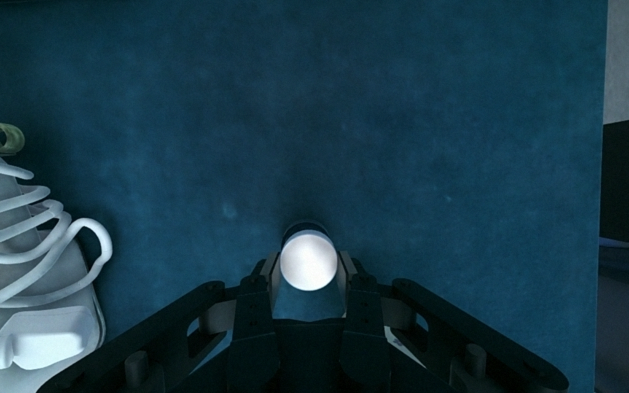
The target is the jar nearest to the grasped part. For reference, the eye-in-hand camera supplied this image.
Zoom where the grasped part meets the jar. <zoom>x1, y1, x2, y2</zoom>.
<zoom>260, 200, 360, 300</zoom>
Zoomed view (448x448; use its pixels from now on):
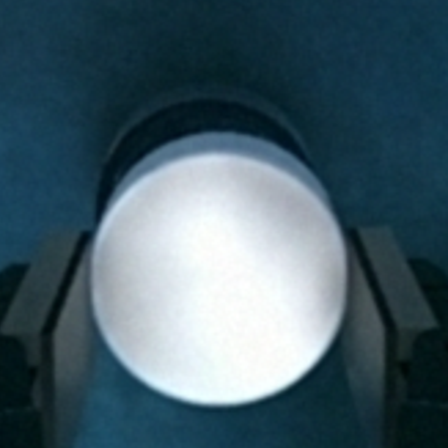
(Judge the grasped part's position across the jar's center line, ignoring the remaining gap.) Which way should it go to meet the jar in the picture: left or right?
Left
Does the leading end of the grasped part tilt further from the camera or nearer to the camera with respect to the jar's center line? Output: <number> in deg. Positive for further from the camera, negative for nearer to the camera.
0.4
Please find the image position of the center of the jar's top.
[208, 231]
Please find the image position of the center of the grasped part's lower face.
[219, 252]
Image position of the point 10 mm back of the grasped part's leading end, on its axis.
[219, 275]
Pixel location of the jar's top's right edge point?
[313, 229]
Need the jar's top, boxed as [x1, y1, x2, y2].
[104, 129, 311, 331]
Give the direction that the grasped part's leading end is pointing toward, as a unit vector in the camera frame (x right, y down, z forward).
[-0.02, -0.08, 1.00]
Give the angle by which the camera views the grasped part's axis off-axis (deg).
19.7
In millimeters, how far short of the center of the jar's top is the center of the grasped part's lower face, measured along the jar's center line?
8.9 mm
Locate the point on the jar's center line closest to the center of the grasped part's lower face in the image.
[208, 249]
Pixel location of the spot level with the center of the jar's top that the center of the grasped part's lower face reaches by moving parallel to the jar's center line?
[219, 233]
